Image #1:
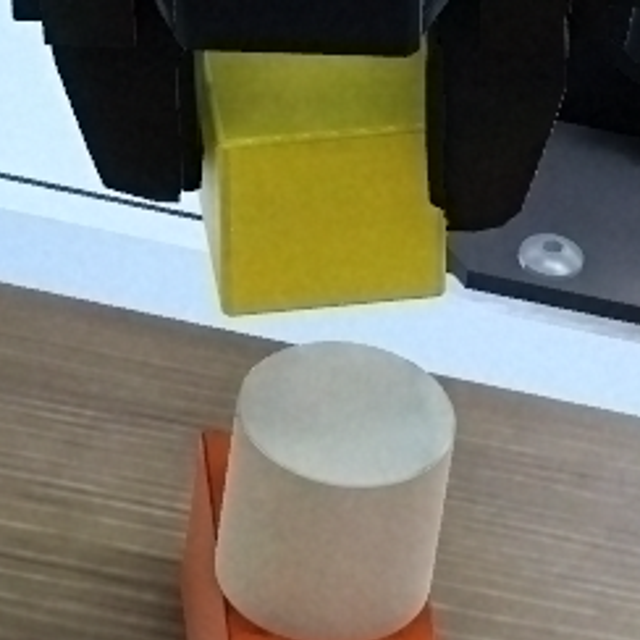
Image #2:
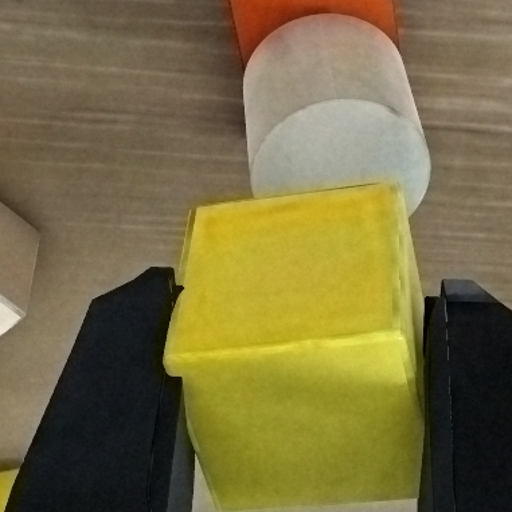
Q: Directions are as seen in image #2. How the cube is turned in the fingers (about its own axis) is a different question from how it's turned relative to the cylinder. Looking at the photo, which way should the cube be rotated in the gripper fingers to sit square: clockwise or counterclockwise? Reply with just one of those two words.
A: clockwise
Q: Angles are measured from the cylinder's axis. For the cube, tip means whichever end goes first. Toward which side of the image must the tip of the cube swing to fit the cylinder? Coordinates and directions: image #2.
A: Left
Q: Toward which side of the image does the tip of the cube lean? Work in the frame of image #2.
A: Right
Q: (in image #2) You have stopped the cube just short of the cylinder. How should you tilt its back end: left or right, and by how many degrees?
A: Right, 7°
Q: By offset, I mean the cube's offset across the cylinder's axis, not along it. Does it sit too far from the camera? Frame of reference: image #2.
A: No.
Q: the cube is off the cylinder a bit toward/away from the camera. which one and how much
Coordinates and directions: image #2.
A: toward, 3.9 mm
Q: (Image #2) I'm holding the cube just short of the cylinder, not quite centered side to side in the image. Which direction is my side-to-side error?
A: Leftward.
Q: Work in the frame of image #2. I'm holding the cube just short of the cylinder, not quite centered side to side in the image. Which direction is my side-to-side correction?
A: Rightward.
